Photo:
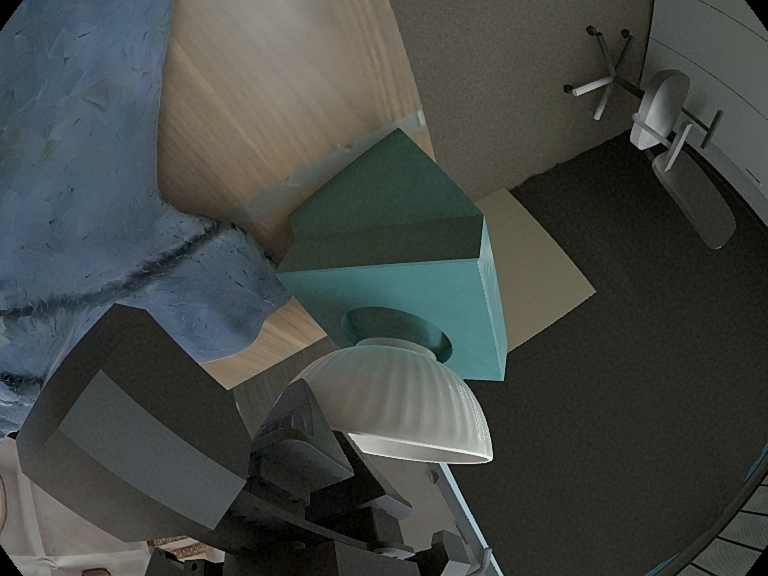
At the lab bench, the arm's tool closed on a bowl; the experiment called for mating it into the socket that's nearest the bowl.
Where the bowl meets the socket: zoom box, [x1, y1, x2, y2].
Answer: [270, 290, 520, 540]
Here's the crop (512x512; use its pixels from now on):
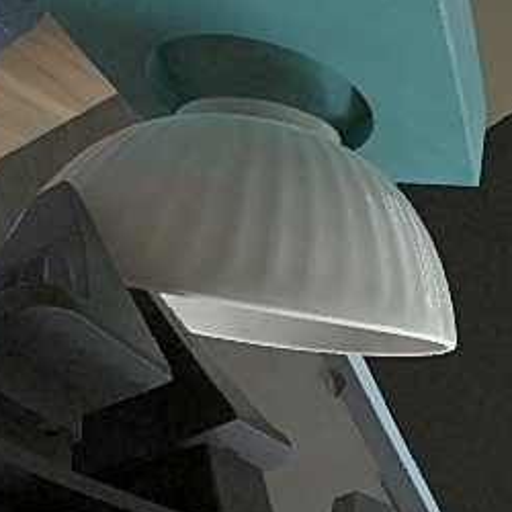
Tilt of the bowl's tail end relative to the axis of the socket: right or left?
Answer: right
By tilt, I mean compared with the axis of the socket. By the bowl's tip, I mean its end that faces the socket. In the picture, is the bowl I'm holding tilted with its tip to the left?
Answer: Yes
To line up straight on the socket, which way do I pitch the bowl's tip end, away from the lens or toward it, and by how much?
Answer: Away from the lens, 3°
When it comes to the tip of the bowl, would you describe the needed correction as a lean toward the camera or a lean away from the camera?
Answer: Away
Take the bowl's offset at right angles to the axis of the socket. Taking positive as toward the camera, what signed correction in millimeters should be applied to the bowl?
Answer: +4.1 mm
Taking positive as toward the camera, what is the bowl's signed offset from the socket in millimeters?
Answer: -4.1 mm
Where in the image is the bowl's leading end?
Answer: (257, 134)
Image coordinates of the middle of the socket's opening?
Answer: (256, 105)
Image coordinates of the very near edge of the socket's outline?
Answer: (274, 43)
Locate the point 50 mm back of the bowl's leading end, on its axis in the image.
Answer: (230, 279)
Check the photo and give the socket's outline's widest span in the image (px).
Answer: 237 px
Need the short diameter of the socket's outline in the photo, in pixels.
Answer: 110 px
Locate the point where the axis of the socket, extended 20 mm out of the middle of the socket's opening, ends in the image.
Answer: (240, 157)
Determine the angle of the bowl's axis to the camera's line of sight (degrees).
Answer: 69°
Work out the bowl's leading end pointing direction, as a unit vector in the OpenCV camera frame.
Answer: [0.18, -0.82, 0.54]
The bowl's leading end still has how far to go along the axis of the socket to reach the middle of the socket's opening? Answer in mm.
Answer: 8.2 mm
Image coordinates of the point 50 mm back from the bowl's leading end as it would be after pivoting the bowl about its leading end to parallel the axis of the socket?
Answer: (213, 273)
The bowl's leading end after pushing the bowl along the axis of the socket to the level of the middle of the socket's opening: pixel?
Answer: (263, 113)
